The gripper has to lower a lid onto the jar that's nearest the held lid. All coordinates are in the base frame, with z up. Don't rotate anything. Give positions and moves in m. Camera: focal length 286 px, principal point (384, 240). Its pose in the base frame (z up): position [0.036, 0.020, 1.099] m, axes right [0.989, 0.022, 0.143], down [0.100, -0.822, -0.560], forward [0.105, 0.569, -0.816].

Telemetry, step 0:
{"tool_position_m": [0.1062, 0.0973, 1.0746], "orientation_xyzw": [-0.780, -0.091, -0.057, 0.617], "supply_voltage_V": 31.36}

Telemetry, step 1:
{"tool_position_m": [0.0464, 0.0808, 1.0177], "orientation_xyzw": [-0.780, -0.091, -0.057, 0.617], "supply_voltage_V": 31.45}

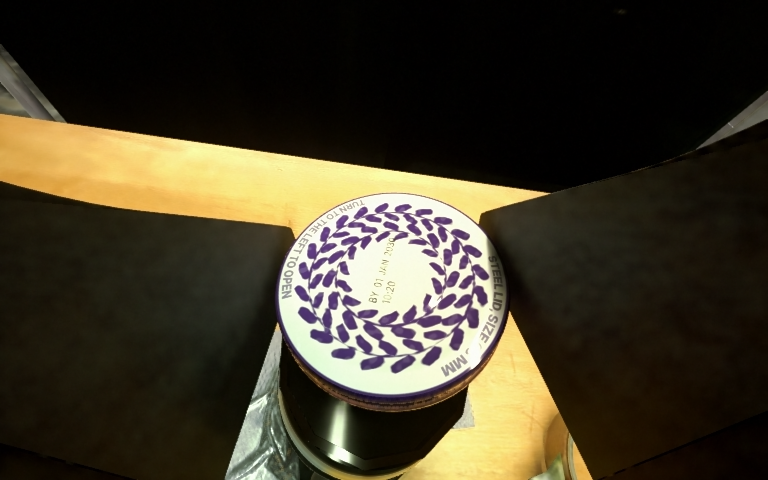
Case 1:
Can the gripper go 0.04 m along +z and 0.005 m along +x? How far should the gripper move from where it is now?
[0.0050, 0.0000, 0.0400]
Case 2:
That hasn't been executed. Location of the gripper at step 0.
[0.1062, 0.0973, 1.0746]
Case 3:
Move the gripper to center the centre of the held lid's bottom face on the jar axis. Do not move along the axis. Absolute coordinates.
[0.0448, 0.0658, 1.0177]
